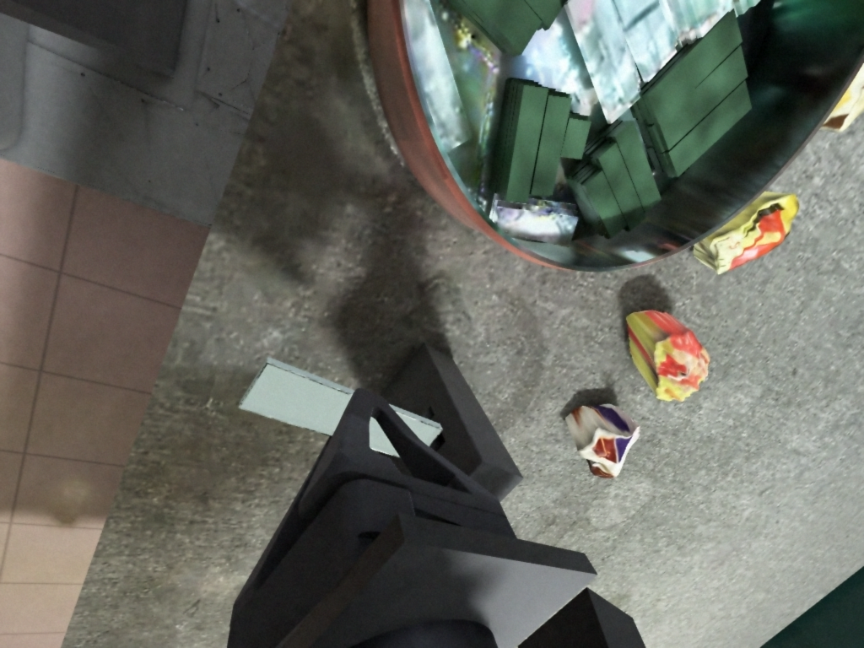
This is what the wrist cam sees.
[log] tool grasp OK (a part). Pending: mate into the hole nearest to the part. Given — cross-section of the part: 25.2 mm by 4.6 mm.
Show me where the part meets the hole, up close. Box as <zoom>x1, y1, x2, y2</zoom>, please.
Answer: <zoom>250, 320, 480, 550</zoom>
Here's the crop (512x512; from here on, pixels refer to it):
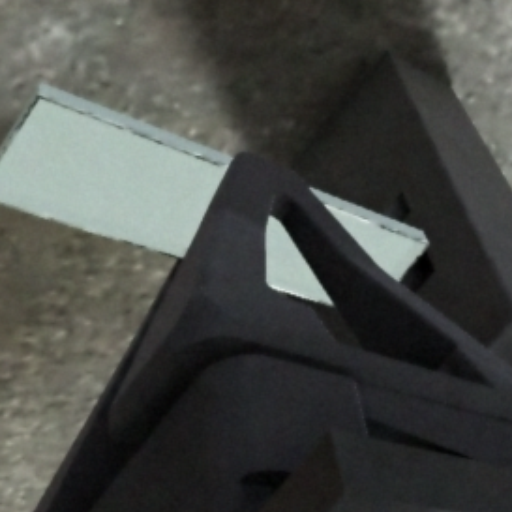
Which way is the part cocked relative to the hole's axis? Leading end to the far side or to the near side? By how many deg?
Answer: 0 degrees
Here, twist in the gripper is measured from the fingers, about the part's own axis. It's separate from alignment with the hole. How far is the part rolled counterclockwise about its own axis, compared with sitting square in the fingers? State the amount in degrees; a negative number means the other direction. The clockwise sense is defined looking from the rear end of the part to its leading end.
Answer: +2
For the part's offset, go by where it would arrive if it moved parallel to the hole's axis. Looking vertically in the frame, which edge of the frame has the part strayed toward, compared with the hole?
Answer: The top edge
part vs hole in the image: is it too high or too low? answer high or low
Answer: high
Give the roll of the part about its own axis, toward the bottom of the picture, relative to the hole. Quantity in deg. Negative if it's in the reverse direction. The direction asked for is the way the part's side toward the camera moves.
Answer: -1
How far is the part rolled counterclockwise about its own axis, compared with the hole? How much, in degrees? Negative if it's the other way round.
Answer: +1
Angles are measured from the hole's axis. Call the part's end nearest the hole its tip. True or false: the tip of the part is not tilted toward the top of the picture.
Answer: False
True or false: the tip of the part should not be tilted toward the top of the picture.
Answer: True
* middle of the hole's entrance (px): (393, 299)
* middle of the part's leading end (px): (396, 274)
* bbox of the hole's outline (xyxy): [354, 246, 435, 352]
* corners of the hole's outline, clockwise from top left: (424, 246), (435, 270), (362, 352), (354, 326)
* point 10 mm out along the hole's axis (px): (362, 287)
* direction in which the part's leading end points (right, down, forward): [0.76, 0.43, 0.49]
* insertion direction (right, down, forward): [0.75, 0.47, 0.48]
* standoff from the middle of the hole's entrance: 1.6 mm
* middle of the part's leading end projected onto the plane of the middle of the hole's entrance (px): (401, 276)
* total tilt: 3 degrees
